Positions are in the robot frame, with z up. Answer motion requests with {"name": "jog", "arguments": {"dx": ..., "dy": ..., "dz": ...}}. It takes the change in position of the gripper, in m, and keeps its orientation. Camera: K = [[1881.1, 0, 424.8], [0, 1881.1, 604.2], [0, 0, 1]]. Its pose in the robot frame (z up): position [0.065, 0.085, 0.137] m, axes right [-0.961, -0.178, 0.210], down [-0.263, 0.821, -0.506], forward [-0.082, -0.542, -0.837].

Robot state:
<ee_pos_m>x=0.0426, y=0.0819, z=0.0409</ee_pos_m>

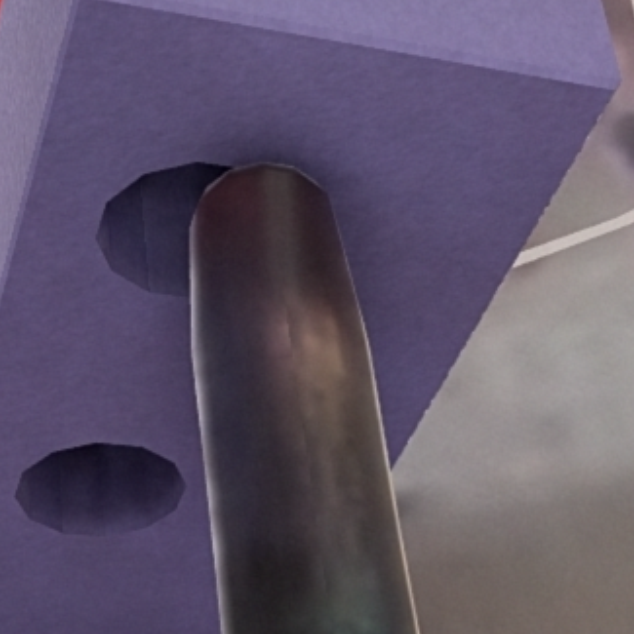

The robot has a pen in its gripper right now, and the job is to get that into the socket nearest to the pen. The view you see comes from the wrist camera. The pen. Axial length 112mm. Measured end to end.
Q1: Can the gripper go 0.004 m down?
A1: {"name": "jog", "arguments": {"dx": 0.0000, "dy": 0.0000, "dz": -0.0040}}
